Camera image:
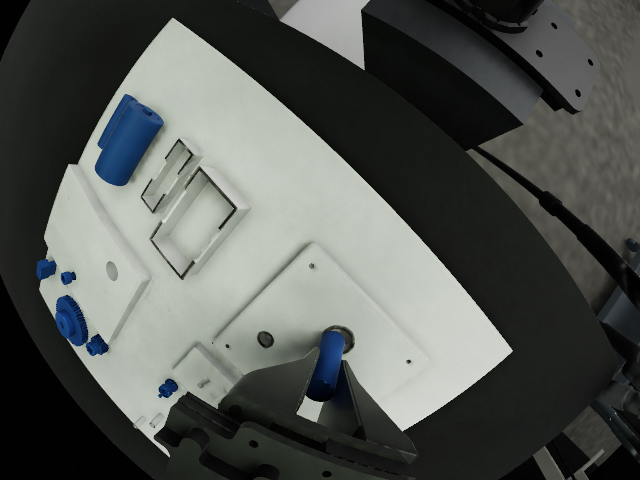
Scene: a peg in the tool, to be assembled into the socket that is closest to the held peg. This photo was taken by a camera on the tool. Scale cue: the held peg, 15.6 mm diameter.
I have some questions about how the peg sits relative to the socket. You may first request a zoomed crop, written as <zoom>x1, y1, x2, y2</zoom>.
<zoom>300, 310, 400, 410</zoom>
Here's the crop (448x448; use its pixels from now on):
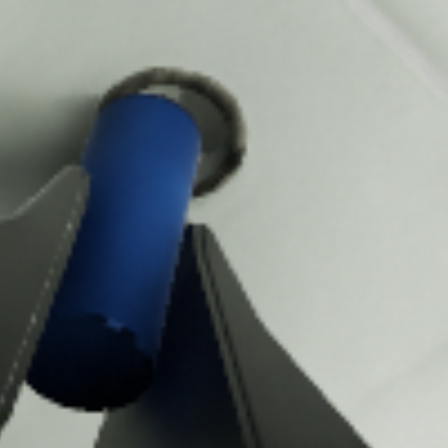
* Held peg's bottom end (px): [146, 137]
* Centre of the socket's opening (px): [169, 138]
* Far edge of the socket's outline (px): [157, 187]
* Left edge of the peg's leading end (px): [93, 124]
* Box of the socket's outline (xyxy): [110, 85, 229, 188]
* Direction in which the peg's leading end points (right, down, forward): [0.18, -0.21, 0.96]
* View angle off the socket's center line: 29.4°
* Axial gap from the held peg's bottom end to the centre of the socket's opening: 1.7 mm
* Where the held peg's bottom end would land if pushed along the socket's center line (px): [148, 132]
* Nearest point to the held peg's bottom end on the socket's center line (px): [168, 144]

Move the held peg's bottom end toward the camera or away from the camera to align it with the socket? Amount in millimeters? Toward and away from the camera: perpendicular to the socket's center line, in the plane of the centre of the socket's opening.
0.3 mm away

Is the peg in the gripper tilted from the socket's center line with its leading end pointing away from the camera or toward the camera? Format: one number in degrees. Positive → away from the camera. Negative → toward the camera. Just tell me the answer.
-3.6

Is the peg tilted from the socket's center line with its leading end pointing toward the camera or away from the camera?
Toward
